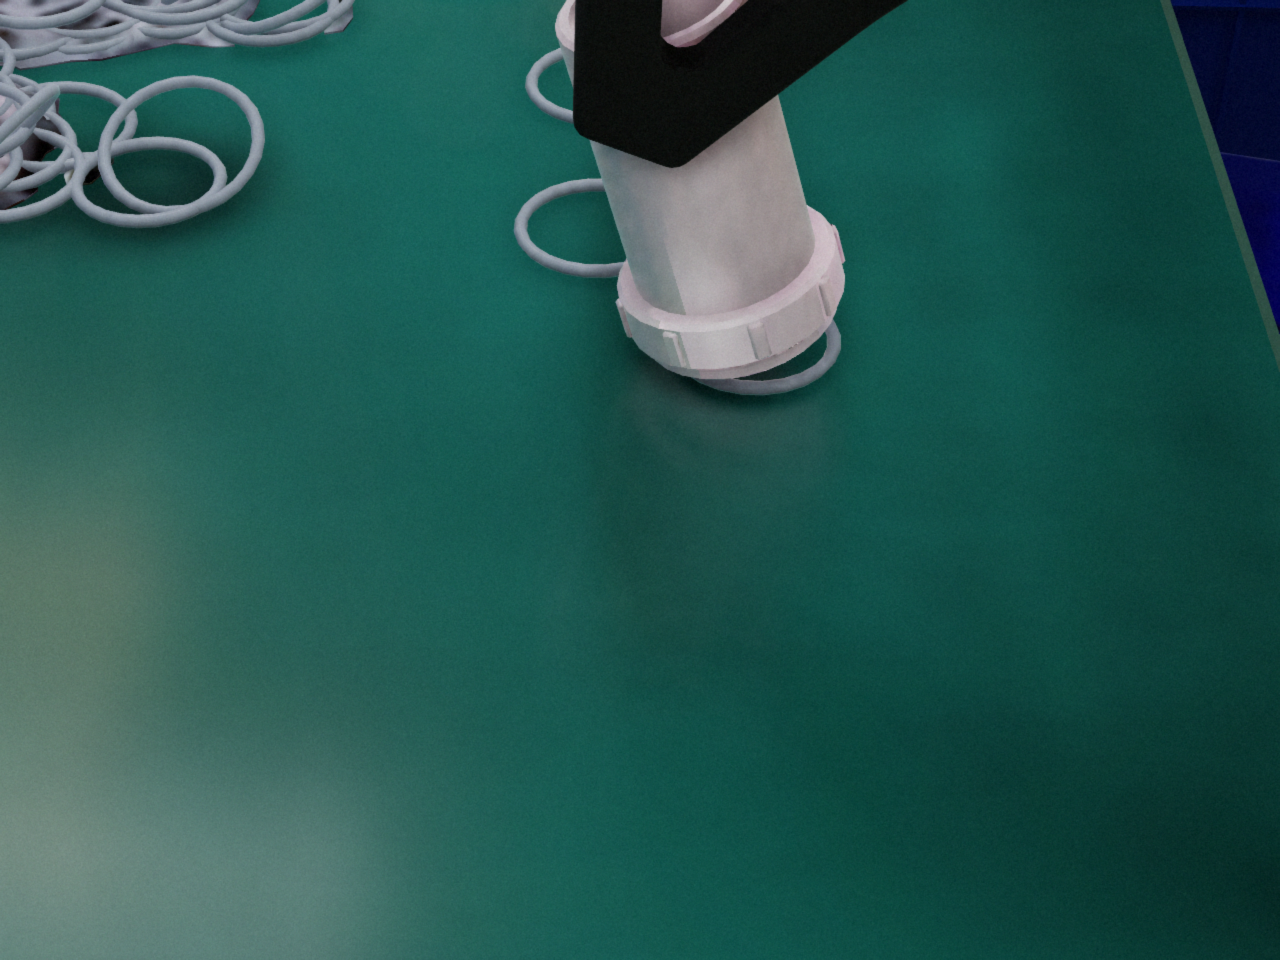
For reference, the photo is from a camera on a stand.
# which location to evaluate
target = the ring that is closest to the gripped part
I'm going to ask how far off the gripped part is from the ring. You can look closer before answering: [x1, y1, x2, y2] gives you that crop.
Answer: [490, 110, 920, 540]
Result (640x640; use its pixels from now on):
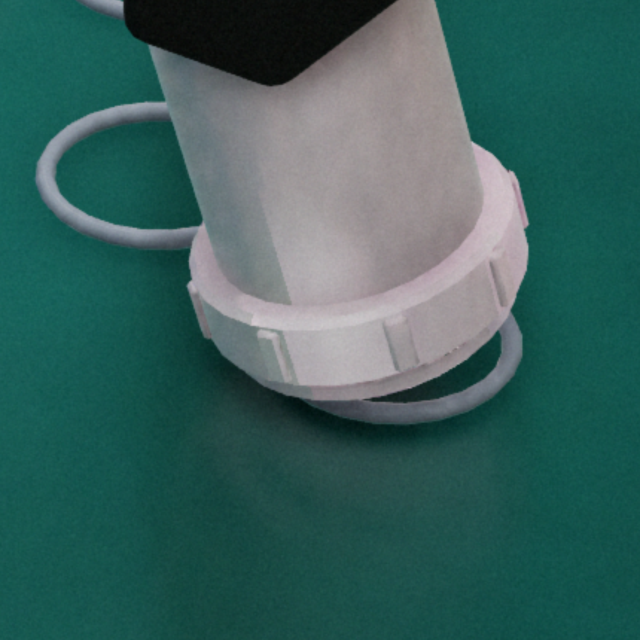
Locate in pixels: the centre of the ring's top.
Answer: [391, 332]
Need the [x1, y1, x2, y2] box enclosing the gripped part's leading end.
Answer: [233, 225, 519, 406]
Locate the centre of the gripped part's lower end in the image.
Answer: [375, 313]
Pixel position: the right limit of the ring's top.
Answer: [524, 338]
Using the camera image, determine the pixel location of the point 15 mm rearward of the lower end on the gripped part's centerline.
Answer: [336, 180]
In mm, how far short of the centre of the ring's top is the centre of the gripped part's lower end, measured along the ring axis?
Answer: 4.6 mm
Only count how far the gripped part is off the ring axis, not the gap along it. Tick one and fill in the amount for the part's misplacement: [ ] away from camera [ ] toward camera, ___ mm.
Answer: Toward camera, 3.5 mm
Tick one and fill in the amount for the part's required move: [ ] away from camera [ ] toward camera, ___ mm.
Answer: Away from camera, 3.5 mm
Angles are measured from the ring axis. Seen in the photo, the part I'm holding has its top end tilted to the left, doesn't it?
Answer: Yes
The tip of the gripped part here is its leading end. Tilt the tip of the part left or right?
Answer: Left
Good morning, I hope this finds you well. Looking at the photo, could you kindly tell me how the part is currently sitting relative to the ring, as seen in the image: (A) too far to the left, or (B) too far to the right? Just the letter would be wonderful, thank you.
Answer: A
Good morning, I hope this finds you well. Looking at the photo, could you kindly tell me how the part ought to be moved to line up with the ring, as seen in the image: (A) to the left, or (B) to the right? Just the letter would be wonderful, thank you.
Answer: B
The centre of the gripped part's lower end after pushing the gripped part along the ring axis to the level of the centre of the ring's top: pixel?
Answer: [373, 354]
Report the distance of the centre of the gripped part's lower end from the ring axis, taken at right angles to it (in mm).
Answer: 3.8
